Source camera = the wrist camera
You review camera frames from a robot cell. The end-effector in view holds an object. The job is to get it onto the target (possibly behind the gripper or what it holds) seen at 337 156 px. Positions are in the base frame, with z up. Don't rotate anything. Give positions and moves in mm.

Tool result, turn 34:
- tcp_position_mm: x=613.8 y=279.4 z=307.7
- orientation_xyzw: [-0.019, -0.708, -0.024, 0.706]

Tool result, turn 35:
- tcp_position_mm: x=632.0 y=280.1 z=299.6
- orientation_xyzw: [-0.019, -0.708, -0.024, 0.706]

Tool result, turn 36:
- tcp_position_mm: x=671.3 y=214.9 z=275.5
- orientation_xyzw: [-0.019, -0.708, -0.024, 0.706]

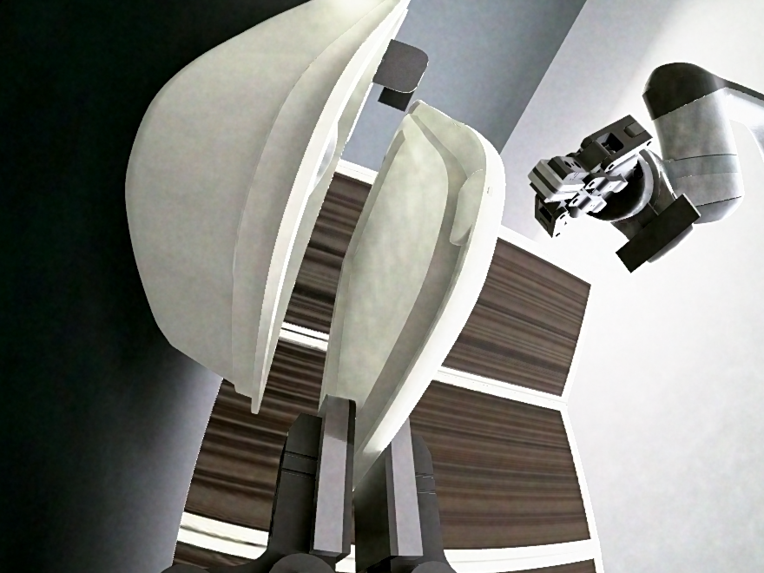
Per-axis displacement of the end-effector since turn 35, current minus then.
x=39.3 y=-65.2 z=-24.1
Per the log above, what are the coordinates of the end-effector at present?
x=671.3 y=214.9 z=275.5
